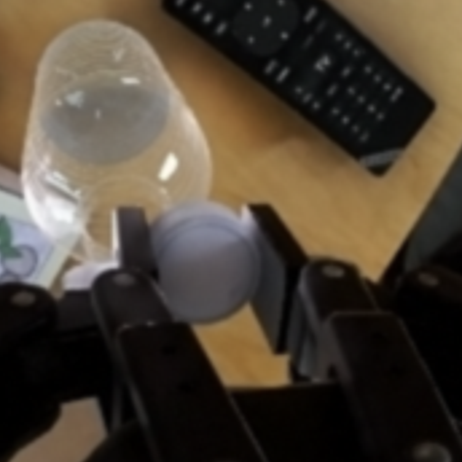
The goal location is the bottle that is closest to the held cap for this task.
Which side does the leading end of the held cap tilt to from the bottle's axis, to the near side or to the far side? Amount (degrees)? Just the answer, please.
far side, 7.6°
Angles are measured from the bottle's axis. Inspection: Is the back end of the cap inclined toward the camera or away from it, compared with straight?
The back end is inclined 7.6° toward the camera.
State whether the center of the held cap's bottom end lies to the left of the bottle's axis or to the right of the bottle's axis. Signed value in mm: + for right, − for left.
15.1
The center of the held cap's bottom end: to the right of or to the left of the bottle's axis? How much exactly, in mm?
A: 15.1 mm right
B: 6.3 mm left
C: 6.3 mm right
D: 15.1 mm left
A
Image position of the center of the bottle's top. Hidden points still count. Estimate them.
x=124, y=221
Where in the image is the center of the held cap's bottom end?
x=195, y=256
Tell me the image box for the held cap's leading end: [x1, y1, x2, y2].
[137, 200, 252, 310]
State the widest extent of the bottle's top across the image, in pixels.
99 px
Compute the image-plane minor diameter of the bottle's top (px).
90 px
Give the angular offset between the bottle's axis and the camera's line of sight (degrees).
25.0°
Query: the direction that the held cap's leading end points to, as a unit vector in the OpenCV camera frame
[-0.03, -0.20, 0.98]
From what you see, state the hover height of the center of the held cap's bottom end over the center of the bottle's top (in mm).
27.7 mm
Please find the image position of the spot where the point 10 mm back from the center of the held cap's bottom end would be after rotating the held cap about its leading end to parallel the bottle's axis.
x=202, y=276
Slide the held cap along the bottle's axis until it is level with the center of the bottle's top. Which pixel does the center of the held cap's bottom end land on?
x=178, y=210
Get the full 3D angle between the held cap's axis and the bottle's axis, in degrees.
7.9°
